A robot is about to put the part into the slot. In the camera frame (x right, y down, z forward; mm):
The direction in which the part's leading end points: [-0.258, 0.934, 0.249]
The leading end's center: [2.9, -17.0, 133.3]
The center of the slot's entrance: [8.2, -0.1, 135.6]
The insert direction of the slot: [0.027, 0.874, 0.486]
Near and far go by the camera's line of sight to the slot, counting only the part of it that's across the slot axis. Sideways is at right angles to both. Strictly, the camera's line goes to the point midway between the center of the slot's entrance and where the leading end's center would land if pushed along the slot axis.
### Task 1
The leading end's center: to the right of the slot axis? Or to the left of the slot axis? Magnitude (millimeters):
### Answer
5.0 mm left

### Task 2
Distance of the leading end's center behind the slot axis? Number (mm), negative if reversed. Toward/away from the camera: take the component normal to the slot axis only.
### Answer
6.1

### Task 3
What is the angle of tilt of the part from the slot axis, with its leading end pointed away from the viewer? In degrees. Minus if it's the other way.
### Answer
-14.8

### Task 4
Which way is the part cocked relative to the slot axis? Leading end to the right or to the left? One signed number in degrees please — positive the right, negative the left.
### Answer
-16.0
